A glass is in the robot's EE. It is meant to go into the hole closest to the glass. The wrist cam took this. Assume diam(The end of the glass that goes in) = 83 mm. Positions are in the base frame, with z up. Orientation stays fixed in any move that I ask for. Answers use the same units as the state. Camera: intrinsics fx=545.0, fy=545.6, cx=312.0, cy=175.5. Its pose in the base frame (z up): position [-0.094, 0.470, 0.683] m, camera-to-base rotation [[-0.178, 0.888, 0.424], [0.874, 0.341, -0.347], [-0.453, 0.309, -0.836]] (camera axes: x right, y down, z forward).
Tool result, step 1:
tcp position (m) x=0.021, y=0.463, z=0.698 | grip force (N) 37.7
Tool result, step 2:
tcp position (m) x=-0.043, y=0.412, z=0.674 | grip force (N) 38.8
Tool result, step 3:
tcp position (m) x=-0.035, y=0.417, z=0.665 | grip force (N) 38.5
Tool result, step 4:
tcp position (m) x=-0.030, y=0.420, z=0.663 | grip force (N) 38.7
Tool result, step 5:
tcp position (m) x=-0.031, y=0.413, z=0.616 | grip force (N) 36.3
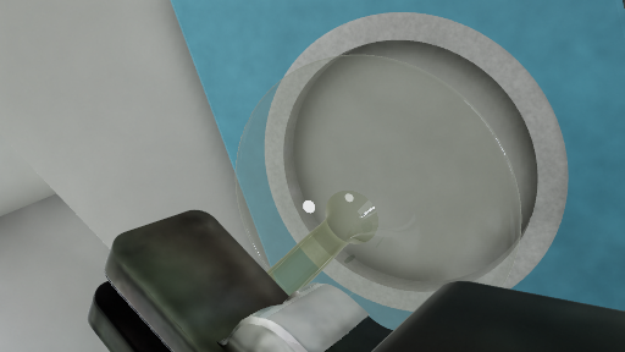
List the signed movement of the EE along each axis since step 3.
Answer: x=0.004, y=-0.004, z=-0.049

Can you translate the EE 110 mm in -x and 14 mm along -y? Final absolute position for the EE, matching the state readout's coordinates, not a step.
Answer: x=-0.141, y=0.399, z=0.616

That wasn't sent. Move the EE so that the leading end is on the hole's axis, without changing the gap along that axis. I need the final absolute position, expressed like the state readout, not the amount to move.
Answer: x=-0.030, y=0.412, z=0.616
